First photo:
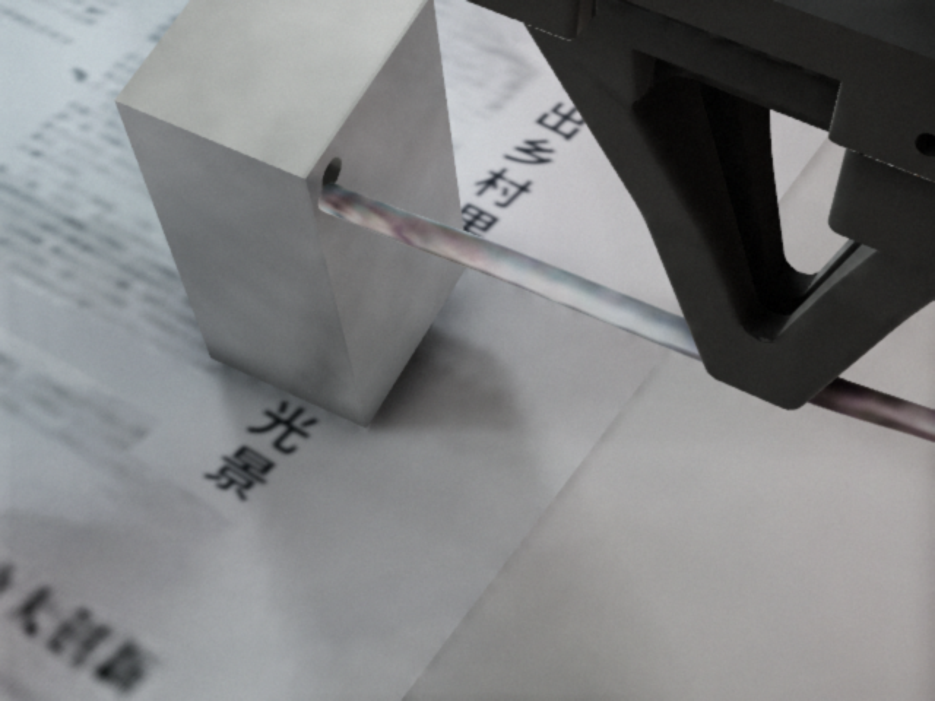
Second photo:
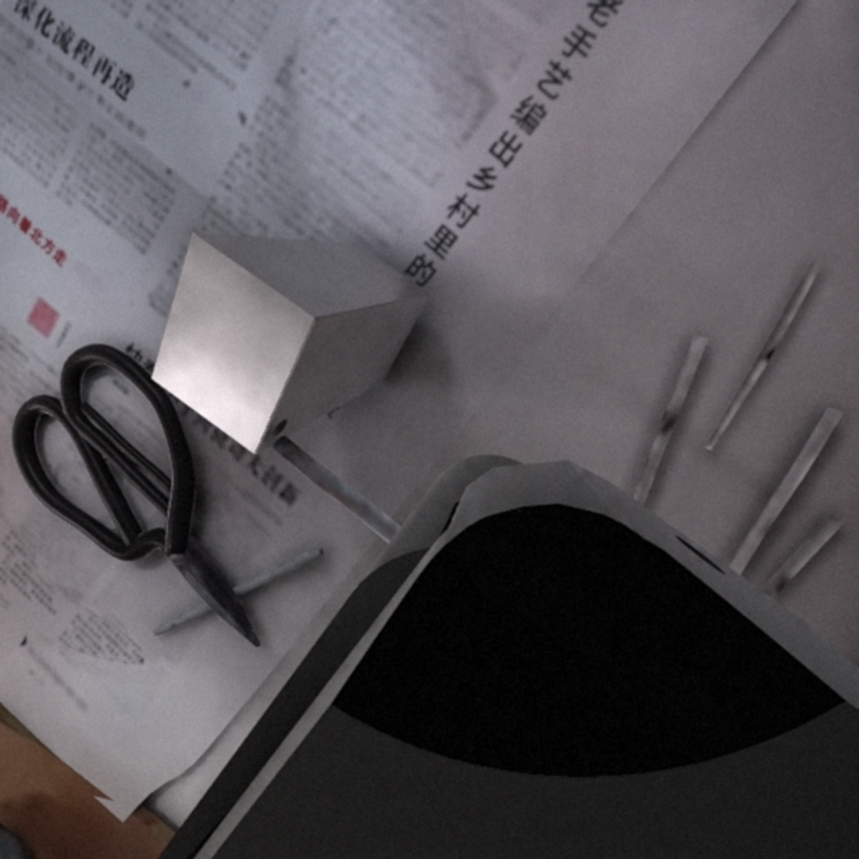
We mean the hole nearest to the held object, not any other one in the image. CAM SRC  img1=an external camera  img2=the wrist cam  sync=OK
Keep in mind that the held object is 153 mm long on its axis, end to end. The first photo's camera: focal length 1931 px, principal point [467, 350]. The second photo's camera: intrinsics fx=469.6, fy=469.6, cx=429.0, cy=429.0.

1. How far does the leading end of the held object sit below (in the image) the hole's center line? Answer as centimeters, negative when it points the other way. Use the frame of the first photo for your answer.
0.36

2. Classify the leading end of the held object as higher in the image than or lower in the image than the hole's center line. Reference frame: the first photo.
lower

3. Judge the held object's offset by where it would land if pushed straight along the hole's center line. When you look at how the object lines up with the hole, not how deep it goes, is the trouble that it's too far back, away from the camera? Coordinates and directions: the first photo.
No

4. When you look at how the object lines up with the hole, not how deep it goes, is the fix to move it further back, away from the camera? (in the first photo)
Yes

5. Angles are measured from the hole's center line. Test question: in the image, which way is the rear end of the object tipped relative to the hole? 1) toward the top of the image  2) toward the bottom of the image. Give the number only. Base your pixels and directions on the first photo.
1

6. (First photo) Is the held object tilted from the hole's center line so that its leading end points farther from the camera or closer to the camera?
farther
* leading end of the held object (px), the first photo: [325, 196]
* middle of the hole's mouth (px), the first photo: [331, 173]
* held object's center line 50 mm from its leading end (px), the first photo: [612, 303]
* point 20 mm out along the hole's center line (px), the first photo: [442, 219]
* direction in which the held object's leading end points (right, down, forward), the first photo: [-0.87, -0.34, 0.34]
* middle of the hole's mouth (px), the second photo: [280, 427]
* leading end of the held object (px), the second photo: [278, 441]
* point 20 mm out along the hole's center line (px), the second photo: [339, 471]
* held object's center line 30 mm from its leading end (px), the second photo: [364, 509]
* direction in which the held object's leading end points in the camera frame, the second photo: [-0.80, -0.59, 0.13]
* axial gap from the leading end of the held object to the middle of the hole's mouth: 0.13 cm
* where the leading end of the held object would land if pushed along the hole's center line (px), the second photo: [275, 439]
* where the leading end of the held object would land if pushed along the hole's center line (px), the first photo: [318, 193]

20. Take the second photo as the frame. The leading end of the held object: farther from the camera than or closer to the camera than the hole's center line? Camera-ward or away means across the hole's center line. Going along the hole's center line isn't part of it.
farther
